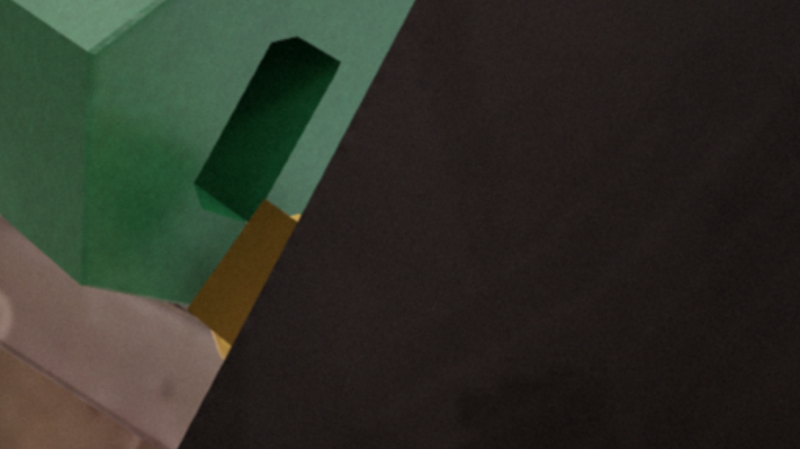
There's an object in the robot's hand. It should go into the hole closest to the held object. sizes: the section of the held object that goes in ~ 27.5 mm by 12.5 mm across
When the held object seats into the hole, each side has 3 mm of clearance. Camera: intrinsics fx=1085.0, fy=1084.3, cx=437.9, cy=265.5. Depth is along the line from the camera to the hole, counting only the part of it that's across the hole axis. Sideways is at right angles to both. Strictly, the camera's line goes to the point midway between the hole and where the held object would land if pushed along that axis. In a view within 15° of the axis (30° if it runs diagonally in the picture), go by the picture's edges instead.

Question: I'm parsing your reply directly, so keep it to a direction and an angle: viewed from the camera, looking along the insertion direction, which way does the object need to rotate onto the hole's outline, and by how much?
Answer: counterclockwise 9°
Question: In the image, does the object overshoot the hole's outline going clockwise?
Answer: Yes.
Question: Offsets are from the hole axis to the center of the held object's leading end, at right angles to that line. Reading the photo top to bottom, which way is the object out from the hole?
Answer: Toward the bottom
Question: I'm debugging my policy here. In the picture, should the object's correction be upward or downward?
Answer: Upward
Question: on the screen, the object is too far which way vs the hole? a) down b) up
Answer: a
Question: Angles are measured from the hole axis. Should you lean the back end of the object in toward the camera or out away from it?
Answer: away
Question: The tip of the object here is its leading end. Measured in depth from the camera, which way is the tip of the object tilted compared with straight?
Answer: Away from the camera
